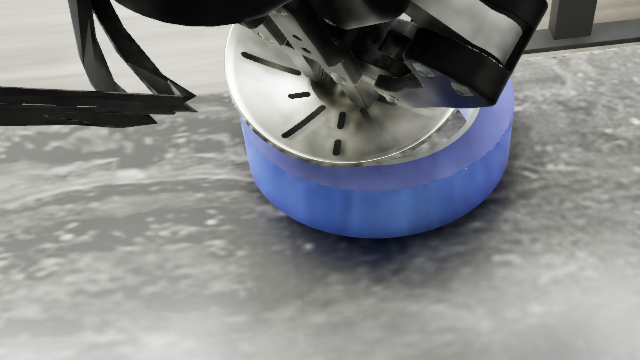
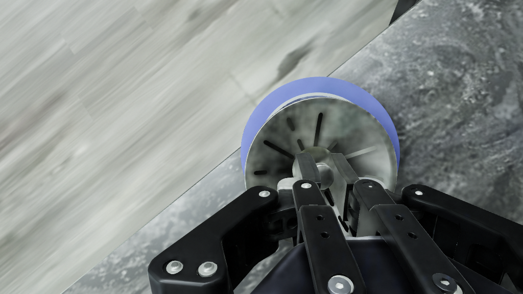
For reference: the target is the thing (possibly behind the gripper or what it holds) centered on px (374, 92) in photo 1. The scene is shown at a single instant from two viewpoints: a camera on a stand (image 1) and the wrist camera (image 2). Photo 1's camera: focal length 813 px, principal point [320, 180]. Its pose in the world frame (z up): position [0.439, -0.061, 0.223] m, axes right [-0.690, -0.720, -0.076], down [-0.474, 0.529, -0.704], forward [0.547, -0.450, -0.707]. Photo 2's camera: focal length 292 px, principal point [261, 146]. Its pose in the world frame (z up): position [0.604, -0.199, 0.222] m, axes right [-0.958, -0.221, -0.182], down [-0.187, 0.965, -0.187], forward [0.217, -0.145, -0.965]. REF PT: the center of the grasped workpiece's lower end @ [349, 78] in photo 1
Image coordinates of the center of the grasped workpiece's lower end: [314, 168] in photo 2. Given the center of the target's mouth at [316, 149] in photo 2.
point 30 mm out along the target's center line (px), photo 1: [372, 26]
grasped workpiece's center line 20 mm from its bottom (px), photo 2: [322, 175]
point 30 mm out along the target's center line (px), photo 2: [316, 140]
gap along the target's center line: 1.7 cm
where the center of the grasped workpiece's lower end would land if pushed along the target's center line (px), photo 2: [315, 171]
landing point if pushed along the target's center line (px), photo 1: [351, 113]

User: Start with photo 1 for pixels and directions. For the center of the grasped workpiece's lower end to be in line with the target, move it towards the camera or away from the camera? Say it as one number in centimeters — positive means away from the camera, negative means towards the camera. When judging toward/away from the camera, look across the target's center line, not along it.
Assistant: 1.2

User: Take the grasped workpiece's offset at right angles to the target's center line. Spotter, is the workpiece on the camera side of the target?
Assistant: Yes

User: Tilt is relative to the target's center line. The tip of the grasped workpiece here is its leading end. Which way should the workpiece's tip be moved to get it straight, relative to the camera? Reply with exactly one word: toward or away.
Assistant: toward

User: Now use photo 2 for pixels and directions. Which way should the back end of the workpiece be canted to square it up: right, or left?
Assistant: It should be canted left.

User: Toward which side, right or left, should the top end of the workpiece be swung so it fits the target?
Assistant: left
